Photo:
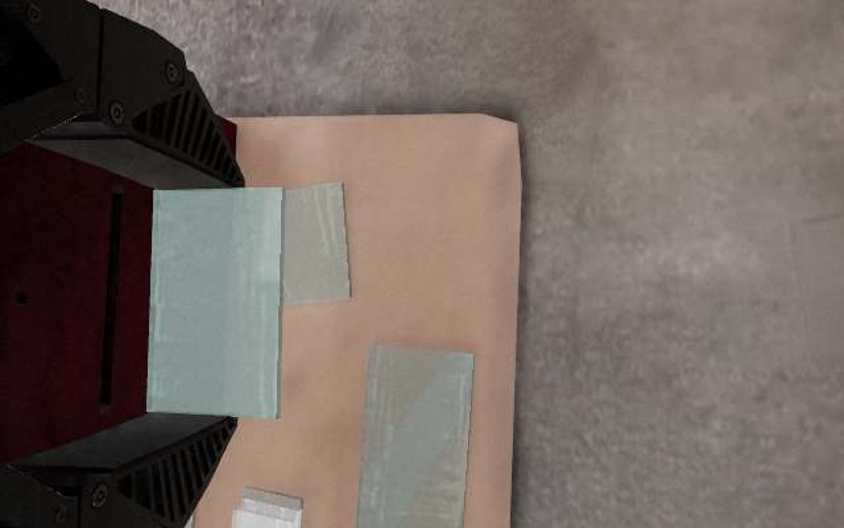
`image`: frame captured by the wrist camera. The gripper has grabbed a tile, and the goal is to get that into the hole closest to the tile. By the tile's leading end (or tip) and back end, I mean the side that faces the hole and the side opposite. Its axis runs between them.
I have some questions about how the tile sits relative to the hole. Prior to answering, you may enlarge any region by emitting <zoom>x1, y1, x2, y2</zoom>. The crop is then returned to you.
<zoom>0, 60, 440, 500</zoom>
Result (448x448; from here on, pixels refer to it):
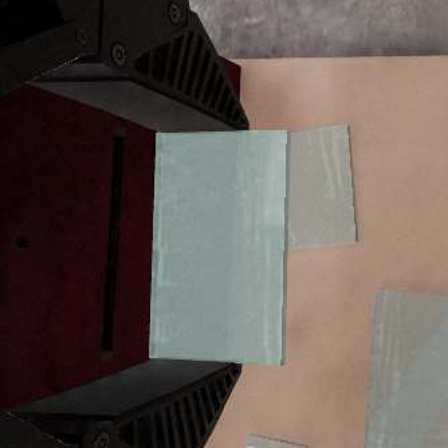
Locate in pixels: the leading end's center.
(155, 244)
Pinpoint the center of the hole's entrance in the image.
(113, 242)
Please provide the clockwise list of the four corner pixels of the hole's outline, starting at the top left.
(114, 134), (125, 136), (112, 350), (101, 352)
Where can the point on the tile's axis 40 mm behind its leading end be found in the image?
(272, 246)
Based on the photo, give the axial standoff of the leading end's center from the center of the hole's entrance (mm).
22.2 mm
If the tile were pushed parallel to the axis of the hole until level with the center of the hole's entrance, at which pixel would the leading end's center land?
(100, 241)
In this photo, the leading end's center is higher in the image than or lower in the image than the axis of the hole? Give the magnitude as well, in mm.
higher, 0.1 mm
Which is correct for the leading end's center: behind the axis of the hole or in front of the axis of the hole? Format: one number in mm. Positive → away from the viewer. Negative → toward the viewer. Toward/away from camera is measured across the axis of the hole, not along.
-5.6
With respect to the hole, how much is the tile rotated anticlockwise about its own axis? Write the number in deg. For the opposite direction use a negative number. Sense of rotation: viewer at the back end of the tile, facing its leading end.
+0.8
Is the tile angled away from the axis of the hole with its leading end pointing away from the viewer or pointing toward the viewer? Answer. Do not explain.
toward
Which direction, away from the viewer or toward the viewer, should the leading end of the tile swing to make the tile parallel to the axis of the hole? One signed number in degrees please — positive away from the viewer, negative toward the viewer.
+5.8
